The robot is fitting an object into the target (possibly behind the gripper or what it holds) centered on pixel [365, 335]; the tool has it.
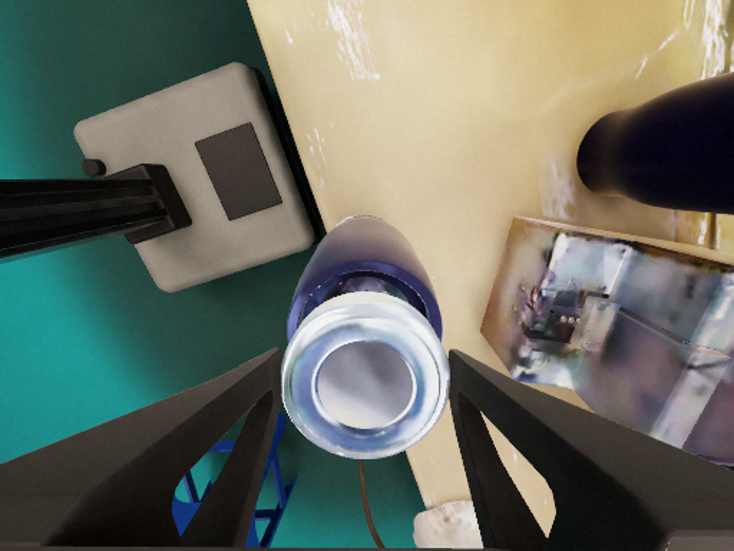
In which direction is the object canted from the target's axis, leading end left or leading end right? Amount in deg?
0°
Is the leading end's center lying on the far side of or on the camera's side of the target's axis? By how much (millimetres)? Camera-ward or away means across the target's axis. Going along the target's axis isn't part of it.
Far side, 0.6 mm
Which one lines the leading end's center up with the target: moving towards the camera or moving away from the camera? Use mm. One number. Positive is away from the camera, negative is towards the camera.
-0.6
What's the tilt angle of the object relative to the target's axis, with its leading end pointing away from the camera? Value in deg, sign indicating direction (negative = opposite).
6
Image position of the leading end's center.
(365, 366)
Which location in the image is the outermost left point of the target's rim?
(297, 335)
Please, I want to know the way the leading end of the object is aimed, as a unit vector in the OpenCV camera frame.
[0.00, -0.20, 0.98]
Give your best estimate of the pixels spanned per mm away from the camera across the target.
2.0
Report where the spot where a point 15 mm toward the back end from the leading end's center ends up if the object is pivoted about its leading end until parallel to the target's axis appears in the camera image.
(365, 391)
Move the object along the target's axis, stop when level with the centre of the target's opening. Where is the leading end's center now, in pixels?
(365, 336)
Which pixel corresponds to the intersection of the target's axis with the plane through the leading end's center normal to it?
(364, 365)
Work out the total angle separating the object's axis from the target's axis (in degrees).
6°
